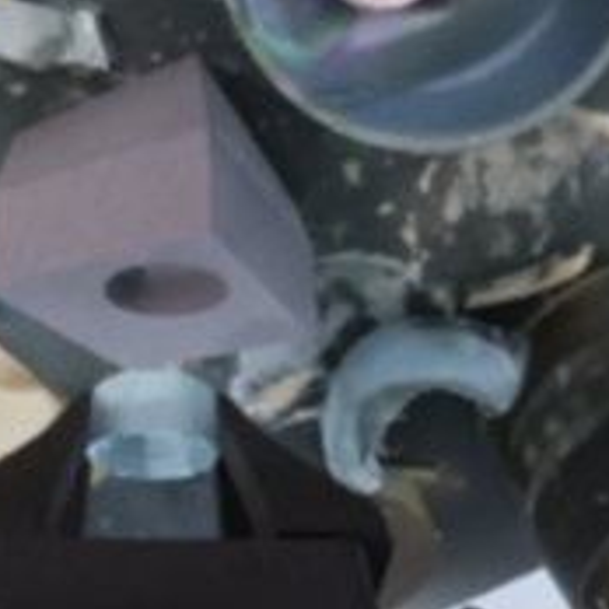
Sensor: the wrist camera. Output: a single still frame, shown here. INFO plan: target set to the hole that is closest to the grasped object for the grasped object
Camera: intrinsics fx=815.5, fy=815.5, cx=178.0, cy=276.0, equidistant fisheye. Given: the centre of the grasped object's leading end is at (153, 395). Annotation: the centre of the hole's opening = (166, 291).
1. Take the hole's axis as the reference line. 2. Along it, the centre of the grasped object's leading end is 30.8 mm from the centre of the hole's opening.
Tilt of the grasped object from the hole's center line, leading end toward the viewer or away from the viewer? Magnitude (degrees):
9° away
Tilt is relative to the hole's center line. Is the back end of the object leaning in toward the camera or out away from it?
toward
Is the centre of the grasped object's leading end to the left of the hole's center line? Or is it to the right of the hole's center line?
left
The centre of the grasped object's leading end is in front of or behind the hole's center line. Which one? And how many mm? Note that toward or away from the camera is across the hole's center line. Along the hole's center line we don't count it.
Unclear from this view: probably between 9.0 mm in front and 1.0 mm behind. A closer look or another angle would help.
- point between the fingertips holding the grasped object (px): (153, 413)
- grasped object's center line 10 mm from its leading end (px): (153, 433)
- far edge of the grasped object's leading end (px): (153, 420)
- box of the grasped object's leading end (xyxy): [92, 367, 214, 420]
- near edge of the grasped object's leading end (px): (153, 367)
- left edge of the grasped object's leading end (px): (92, 395)
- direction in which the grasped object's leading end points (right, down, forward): [-0.01, -0.83, 0.56]
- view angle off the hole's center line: 65°
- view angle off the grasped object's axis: 64°
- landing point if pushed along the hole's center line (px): (155, 282)
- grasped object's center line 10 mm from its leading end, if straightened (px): (153, 435)
